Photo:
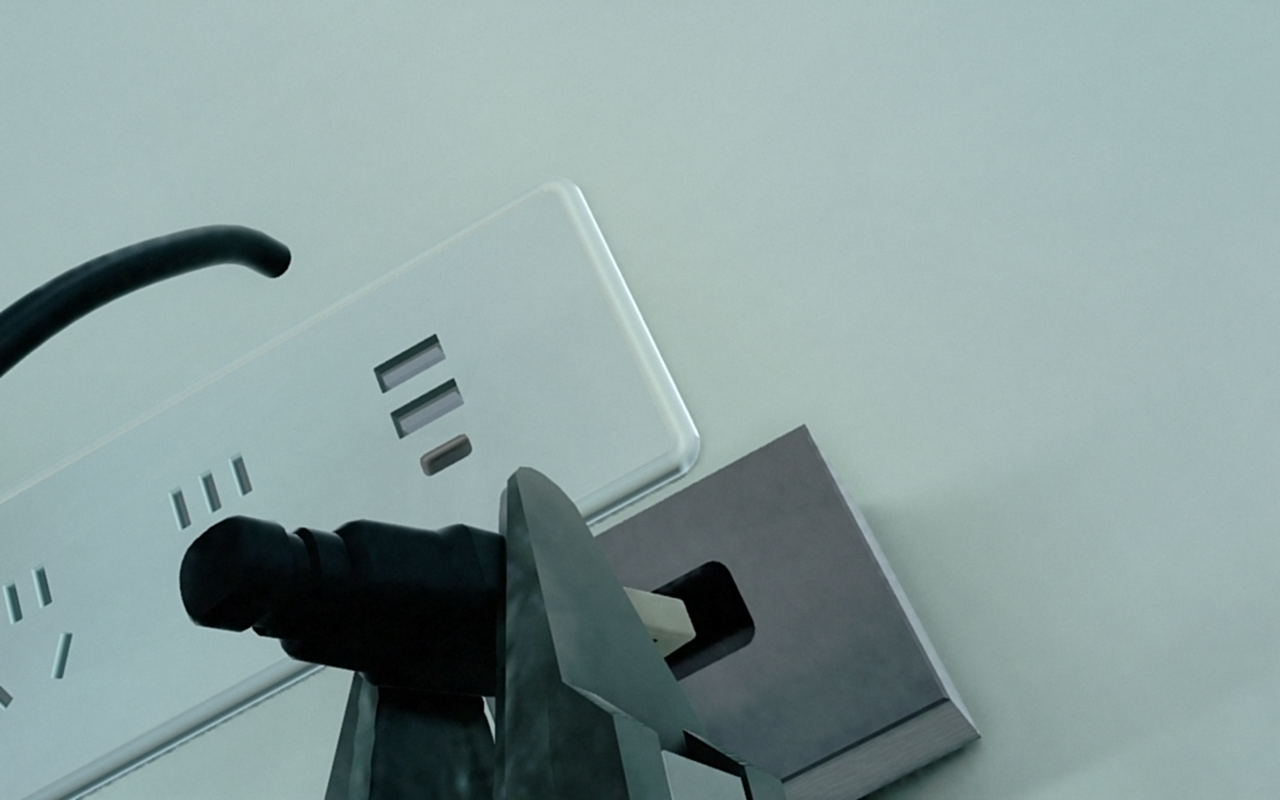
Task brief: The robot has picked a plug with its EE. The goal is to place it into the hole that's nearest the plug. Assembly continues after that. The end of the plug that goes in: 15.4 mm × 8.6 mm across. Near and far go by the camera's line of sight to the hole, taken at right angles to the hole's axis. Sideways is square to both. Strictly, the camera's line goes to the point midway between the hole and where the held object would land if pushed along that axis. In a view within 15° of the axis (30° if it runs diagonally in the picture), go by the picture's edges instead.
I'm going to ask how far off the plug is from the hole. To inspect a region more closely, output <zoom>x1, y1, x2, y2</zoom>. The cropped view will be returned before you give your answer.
<zoom>110, 50, 860, 800</zoom>
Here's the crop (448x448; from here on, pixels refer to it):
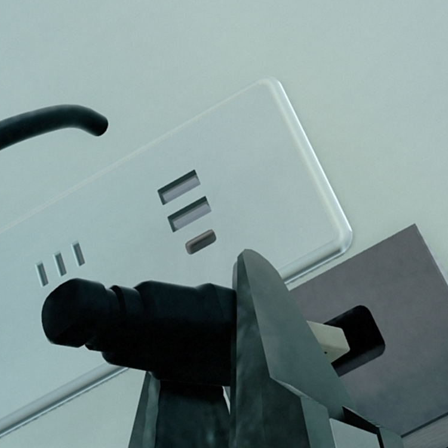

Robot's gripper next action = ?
Swing the plug's rear end 12.0° toward the top of the picture and 16.1° nearer to the camera, pivoting on its leading end. Shift the plug 3 mm toward the top of the picture and 7 mm further from the camera. Then guide it straight in.
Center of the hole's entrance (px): [337, 346]
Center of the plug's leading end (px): [321, 355]
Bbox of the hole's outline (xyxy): [288, 301, 389, 392]
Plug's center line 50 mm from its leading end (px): [85, 314]
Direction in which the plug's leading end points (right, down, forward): [0.61, 0.24, 0.76]
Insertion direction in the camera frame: [0.30, 0.32, 0.90]
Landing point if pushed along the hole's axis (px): [360, 377]
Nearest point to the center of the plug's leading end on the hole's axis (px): [295, 320]
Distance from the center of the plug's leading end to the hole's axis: 8 mm
